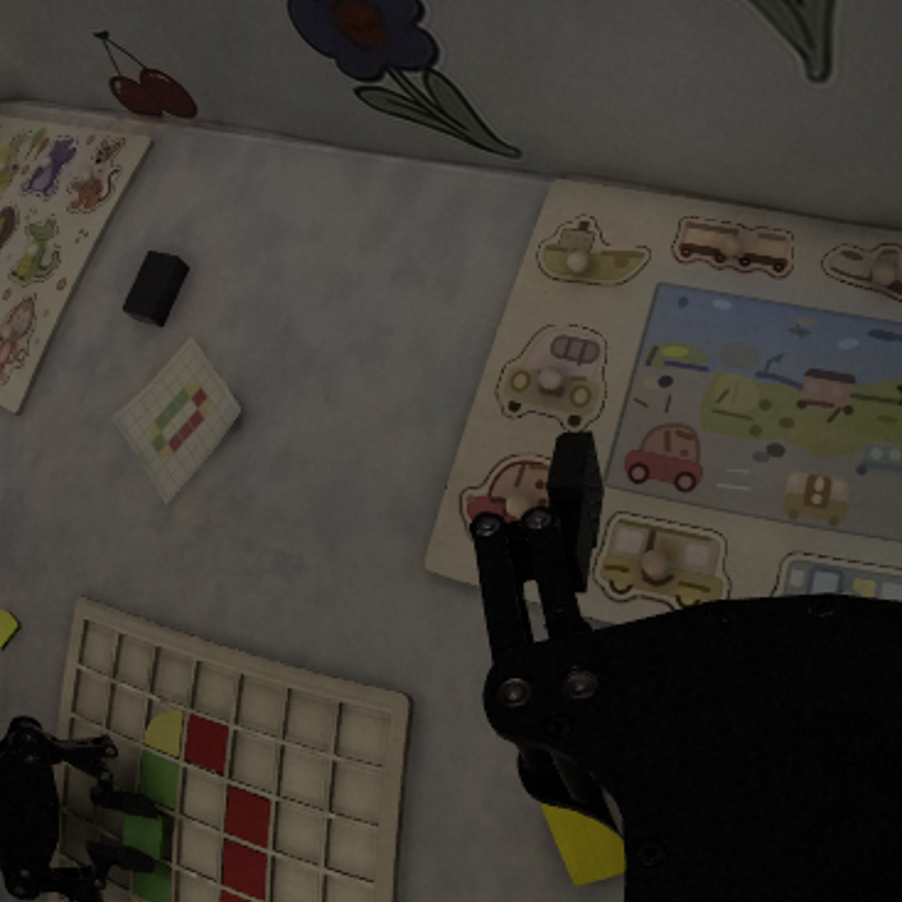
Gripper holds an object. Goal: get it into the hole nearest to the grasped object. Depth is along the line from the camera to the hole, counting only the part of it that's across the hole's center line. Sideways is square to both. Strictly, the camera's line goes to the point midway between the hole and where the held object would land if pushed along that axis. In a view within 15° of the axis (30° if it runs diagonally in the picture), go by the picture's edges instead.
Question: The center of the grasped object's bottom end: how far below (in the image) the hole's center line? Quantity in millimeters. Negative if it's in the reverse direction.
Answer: -1
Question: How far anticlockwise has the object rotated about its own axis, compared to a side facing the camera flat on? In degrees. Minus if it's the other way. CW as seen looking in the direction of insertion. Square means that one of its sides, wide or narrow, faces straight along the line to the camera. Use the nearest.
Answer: -26
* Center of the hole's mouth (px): (154, 831)
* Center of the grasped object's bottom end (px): (146, 830)
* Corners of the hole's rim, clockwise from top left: (137, 799), (174, 816), (171, 863), (134, 845)
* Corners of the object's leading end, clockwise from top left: (130, 799), (166, 816), (163, 861), (127, 843)
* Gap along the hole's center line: 7 mm
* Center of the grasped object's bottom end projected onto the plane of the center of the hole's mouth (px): (155, 829)
